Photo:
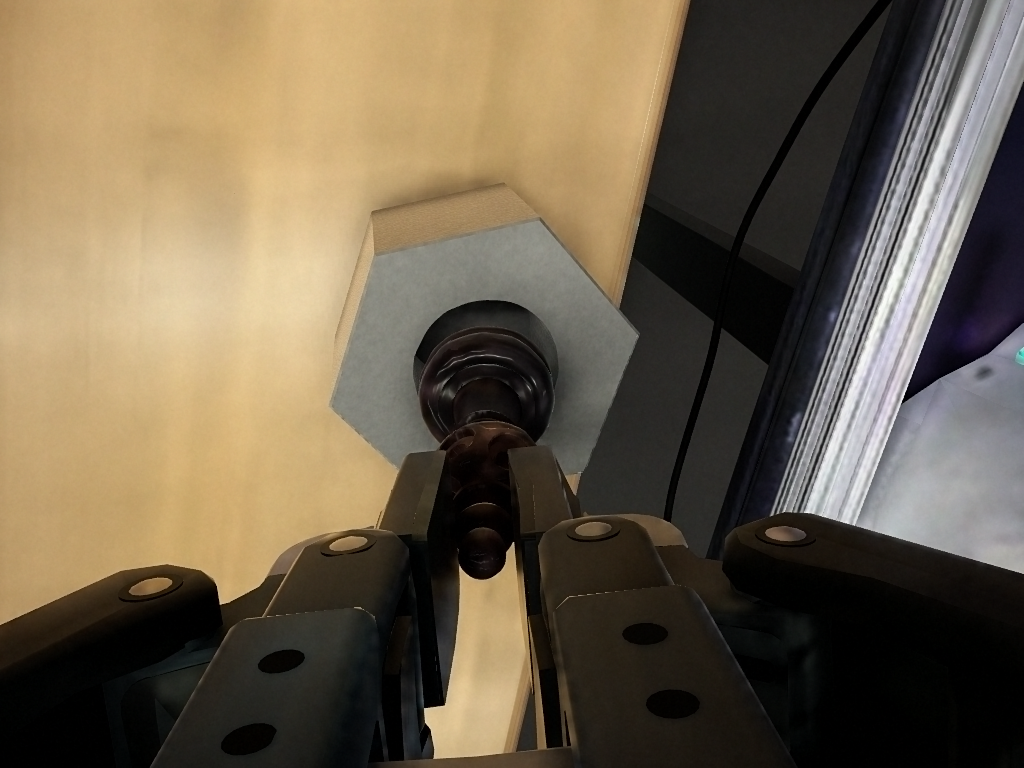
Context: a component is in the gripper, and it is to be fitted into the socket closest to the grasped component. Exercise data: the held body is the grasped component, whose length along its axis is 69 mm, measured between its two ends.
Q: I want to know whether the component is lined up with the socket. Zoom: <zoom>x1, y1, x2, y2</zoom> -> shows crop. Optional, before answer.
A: <zoom>310, 160, 750, 600</zoom>
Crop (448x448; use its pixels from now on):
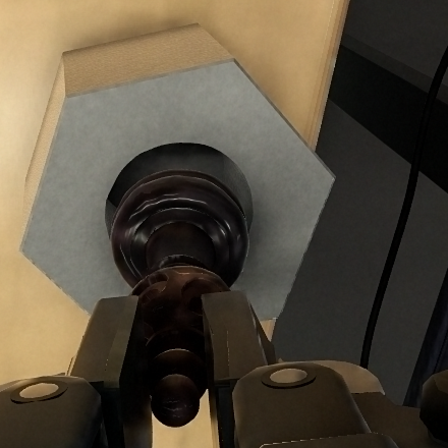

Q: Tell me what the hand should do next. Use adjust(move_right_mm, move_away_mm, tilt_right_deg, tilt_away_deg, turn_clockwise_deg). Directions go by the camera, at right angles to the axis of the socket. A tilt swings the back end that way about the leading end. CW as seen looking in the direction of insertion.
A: adjust(1.2, -2.1, 8, 1, 0)

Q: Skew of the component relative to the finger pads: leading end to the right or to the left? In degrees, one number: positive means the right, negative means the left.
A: 1.5

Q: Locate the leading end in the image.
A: [180, 230]

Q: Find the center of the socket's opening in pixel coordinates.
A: [180, 214]

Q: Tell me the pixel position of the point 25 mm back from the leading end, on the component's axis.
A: [179, 280]

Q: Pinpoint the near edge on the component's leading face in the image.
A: [157, 169]

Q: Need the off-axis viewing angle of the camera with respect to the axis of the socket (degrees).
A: 20.9

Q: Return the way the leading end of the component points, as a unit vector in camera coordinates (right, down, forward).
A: [-0.02, -0.37, 0.93]

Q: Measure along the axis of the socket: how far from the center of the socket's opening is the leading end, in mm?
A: 3.3 mm

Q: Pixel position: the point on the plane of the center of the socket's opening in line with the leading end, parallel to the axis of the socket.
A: [178, 224]
